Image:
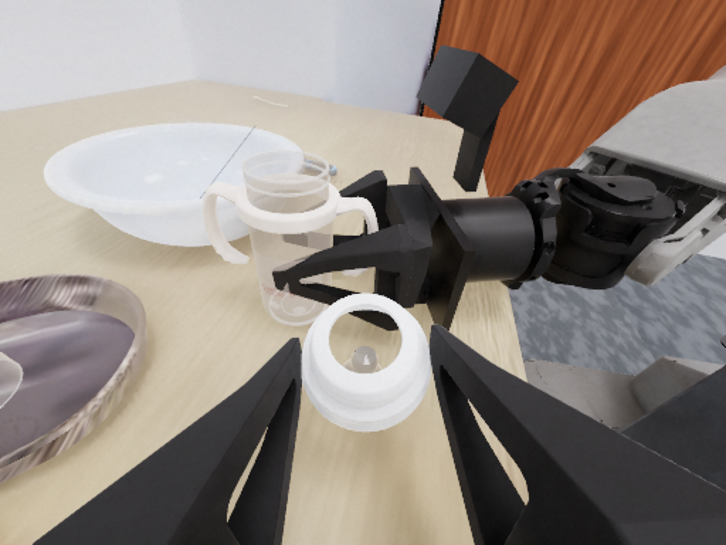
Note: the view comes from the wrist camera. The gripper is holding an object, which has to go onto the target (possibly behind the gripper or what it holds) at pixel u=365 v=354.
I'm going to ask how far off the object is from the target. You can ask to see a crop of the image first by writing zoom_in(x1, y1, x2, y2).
zoom_in(270, 240, 490, 460)
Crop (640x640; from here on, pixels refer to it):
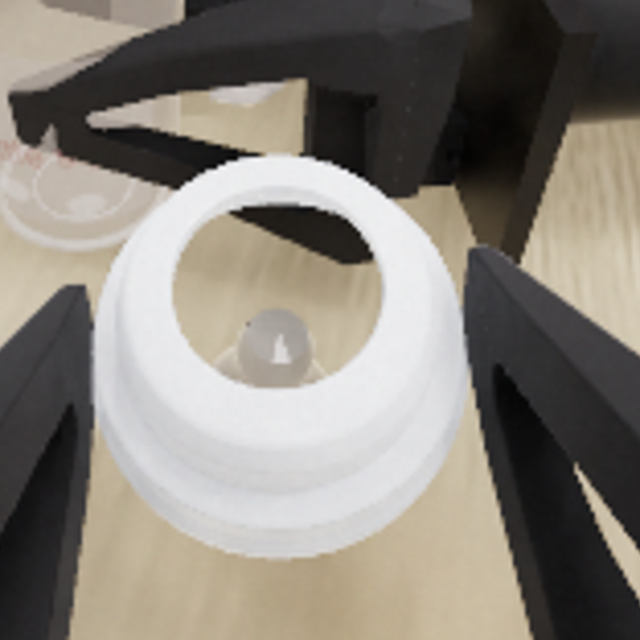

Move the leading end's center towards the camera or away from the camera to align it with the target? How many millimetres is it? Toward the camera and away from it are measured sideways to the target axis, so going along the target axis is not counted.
7.2 mm away

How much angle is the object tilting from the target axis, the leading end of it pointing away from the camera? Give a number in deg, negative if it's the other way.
14

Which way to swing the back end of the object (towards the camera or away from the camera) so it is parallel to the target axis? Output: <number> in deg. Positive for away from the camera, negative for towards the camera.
14

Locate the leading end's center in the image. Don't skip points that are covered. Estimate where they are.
(278, 349)

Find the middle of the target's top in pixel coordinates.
(278, 332)

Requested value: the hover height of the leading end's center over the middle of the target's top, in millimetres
6.6

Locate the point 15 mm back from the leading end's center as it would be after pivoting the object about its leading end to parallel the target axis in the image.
(289, 284)

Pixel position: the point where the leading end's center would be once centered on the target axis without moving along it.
(282, 306)

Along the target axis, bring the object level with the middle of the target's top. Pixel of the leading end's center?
(274, 375)

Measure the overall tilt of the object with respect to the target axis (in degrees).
15
